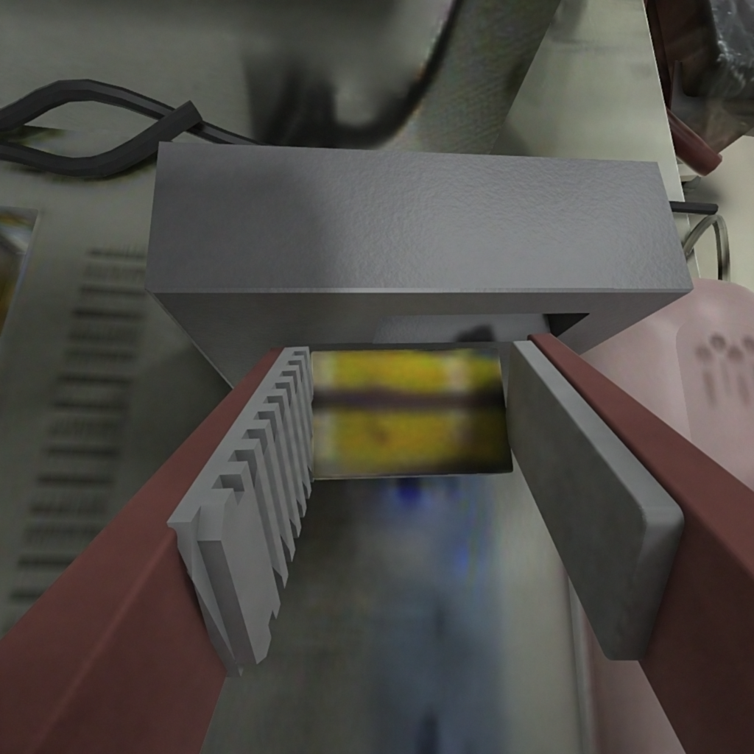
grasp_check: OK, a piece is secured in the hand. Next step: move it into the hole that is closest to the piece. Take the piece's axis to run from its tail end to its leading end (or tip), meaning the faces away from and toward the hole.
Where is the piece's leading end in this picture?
(402, 357)
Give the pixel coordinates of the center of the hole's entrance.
(476, 329)
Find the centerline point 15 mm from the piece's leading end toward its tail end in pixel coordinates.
(408, 435)
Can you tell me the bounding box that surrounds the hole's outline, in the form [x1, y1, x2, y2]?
[372, 312, 591, 343]
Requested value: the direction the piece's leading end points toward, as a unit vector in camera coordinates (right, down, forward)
[-0.06, -0.96, 0.26]
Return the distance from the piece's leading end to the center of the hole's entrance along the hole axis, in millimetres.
4.3
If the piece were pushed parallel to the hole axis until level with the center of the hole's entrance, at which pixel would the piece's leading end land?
(400, 336)
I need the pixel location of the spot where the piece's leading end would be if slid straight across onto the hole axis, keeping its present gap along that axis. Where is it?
(478, 350)
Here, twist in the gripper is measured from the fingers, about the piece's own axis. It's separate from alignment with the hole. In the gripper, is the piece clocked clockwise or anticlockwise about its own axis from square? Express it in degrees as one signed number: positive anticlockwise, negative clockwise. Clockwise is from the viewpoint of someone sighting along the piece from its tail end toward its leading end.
-11
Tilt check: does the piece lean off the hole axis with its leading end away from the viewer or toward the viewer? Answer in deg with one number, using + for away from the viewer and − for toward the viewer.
-1
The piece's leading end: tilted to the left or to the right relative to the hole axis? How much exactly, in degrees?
0 degrees
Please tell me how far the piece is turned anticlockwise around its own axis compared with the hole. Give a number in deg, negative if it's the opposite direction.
-1
